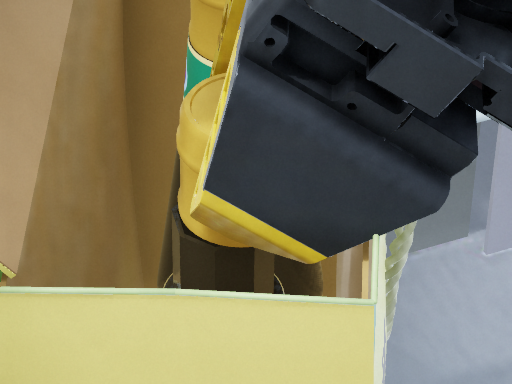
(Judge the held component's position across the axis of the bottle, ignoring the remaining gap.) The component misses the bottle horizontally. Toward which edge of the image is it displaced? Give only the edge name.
right
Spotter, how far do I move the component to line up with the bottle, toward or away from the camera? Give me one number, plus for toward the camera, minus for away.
+1 mm
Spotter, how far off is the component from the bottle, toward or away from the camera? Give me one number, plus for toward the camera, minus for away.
-1 mm
